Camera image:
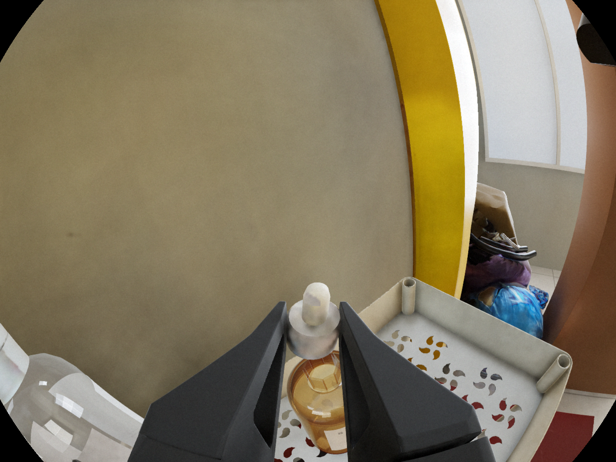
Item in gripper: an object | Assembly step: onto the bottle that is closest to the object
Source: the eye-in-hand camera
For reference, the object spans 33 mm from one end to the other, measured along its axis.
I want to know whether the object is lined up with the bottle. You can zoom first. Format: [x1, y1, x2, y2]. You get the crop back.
[230, 240, 400, 410]
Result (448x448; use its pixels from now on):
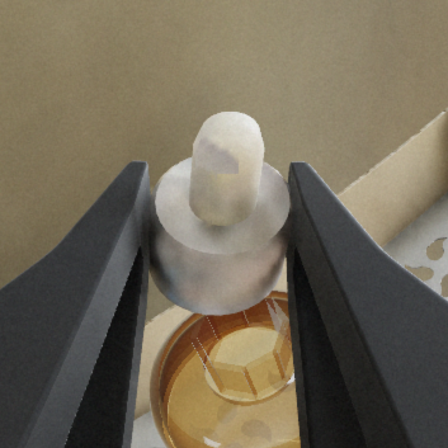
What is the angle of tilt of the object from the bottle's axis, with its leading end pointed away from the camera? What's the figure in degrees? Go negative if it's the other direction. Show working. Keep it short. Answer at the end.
Leading end at (216, 257)
30 mm back along its center line: (215, 145)
If it were straight, that would be at (173, 136)
The difference has a component of 18.0 px closer to the camera
At about 4.19 px/mm, that's 18.0 / 4.19 = 4.3 mm
Its back end leans asin(4.3 / 30) = 8° that way, so its leading end points farther from the camera
=> 8
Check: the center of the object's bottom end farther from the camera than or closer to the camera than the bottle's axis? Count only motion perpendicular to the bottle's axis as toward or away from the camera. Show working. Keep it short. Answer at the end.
Leading end at (216, 257), bottle at (239, 329)
Gap along the axis ≈ 19.3 mm
Pushed straight on, it lands at (236, 313)
Its miss has a component of 16.0 px farther from the camera
Scale that way ≈ 3.98 px/mm
Offset = 16.0 / 3.98 = 4.0 mm
=> Farther
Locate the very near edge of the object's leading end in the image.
(234, 313)
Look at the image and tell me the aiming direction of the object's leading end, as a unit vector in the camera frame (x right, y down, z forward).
[0.01, 0.86, 0.52]
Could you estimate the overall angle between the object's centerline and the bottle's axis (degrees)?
13
